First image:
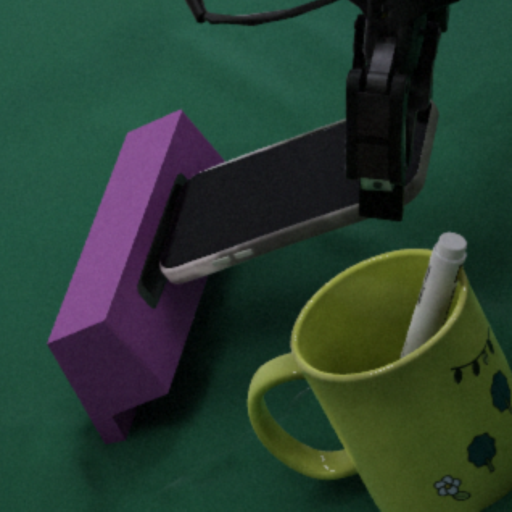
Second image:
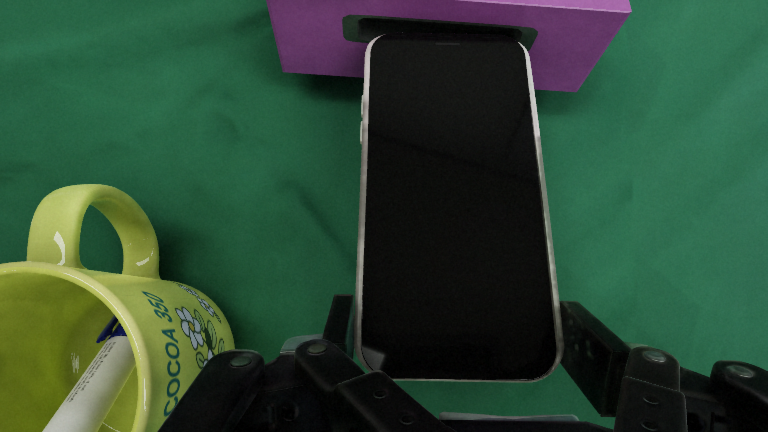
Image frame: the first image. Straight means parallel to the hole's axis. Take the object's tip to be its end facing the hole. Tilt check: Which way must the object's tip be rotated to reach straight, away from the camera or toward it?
The tip must be rotated 4° away from the camera.
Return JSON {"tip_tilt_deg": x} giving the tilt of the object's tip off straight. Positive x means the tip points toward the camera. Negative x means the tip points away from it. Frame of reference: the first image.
{"tip_tilt_deg": 4}
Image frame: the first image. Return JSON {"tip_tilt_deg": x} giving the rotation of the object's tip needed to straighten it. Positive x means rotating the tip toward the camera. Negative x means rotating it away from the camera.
{"tip_tilt_deg": -4}
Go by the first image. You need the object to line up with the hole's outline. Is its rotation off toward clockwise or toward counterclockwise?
It's off toward counterclockwise.
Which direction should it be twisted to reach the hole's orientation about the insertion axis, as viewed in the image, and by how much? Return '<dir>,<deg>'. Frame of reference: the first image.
clockwise,2
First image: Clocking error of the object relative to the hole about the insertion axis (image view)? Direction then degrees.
CCW 2 deg
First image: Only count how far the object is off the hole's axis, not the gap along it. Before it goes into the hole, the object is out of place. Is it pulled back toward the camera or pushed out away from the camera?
Pushed out
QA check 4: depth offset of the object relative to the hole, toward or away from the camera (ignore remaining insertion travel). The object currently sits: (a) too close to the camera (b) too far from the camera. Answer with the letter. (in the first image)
b
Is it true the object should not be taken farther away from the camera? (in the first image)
Yes
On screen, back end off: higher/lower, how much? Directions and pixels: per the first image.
Lower, 3°
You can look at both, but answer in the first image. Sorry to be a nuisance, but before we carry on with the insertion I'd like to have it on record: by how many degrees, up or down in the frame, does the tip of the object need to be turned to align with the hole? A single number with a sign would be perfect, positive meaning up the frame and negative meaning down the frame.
-3°
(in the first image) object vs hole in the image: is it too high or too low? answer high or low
high
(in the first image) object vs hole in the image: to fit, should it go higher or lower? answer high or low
low
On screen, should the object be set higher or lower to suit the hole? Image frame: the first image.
lower
